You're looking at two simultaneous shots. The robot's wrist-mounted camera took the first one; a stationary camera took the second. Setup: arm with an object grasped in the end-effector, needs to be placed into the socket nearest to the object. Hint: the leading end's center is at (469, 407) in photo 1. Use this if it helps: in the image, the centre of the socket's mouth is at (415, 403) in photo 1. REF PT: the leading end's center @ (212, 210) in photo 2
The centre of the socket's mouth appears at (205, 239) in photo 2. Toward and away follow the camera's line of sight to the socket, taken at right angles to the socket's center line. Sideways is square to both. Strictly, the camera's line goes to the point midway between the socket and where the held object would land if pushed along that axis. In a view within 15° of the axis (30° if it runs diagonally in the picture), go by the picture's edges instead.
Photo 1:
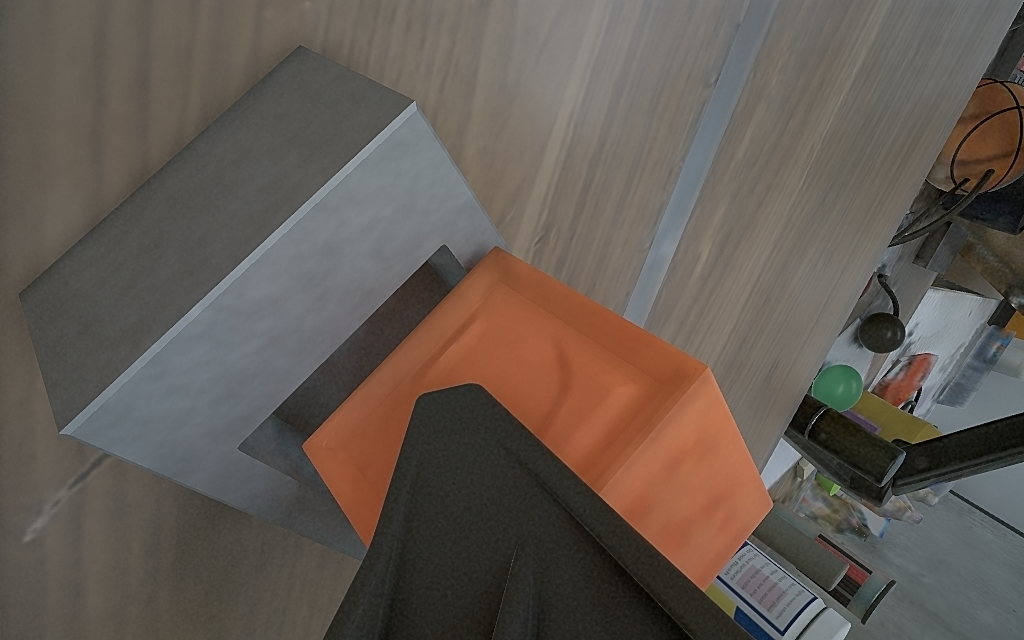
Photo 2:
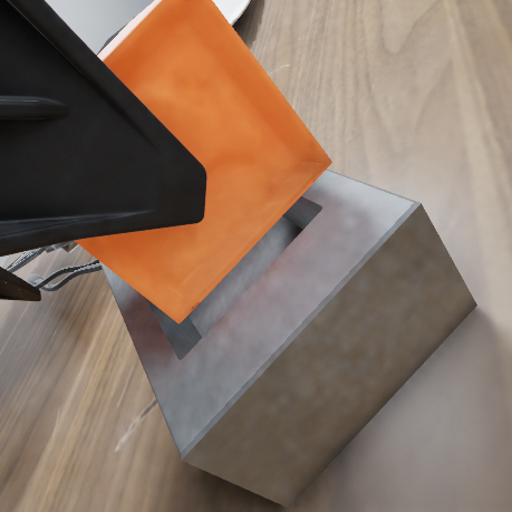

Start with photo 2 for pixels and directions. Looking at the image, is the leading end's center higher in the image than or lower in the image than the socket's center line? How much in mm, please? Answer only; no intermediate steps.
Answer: 8.0 mm higher
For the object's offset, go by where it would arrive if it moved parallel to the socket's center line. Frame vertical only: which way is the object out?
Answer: Toward the top
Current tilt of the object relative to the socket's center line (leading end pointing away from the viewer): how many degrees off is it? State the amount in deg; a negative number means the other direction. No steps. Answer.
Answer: -6.1
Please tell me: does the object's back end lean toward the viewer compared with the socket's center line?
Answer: no
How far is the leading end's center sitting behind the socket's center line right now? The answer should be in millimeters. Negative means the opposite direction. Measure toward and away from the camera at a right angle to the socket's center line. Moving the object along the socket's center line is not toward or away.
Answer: -3.9
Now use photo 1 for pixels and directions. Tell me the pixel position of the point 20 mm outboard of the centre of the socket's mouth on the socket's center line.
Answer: (465, 457)
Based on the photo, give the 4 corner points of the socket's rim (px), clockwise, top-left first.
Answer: (235, 448), (444, 242), (541, 371), (391, 530)
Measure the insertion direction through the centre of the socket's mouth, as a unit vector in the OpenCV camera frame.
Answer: [-0.62, -0.47, 0.63]
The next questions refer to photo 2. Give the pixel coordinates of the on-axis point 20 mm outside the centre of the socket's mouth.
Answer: (165, 202)
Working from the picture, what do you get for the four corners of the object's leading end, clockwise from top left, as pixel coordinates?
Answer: (233, 137), (334, 162), (179, 326), (132, 242)
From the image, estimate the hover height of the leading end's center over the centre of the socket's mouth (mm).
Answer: 8.6
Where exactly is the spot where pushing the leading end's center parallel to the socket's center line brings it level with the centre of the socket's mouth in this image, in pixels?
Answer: (228, 226)
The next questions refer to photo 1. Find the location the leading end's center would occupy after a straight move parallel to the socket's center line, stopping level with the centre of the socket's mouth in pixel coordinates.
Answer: (448, 386)
